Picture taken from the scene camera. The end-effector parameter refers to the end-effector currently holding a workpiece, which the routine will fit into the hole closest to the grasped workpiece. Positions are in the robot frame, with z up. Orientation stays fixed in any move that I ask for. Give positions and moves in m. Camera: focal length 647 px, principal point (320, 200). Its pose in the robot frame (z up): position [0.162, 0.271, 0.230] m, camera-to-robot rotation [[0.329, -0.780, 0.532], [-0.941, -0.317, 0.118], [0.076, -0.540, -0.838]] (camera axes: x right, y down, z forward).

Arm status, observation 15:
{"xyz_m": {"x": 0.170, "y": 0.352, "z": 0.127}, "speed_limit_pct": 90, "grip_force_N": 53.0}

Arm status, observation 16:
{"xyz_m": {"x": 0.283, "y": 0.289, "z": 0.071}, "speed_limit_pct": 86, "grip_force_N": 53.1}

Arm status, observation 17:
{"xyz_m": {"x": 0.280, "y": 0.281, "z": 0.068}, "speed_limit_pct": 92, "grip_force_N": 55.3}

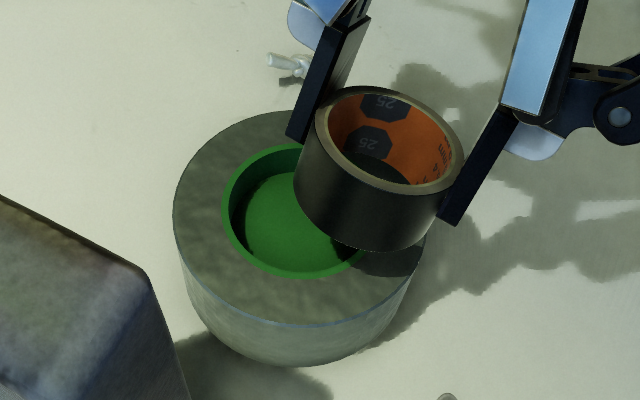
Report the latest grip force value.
55.3 N

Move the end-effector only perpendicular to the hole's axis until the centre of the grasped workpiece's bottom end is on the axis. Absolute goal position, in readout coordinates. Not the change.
{"x": 0.281, "y": 0.301, "z": 0.068}

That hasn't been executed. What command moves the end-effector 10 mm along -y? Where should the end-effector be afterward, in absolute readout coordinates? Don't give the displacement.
{"x": 0.280, "y": 0.271, "z": 0.068}
